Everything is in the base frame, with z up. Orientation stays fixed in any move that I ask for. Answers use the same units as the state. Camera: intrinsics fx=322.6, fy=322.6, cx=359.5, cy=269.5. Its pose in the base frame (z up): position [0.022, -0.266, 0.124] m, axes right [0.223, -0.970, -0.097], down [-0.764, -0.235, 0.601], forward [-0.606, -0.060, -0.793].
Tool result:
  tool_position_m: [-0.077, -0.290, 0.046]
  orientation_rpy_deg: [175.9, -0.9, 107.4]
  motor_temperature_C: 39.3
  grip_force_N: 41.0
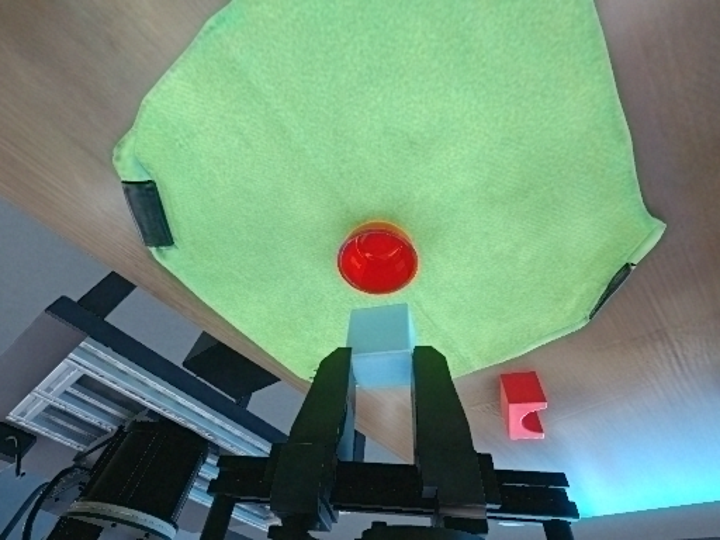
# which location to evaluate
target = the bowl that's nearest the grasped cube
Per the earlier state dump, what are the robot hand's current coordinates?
[-0.077, -0.290, 0.046]

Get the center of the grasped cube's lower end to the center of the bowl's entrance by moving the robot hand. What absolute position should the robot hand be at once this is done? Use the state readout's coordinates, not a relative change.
[-0.086, -0.286, -0.008]

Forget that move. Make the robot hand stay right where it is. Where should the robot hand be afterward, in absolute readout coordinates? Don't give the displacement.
[-0.077, -0.290, 0.046]
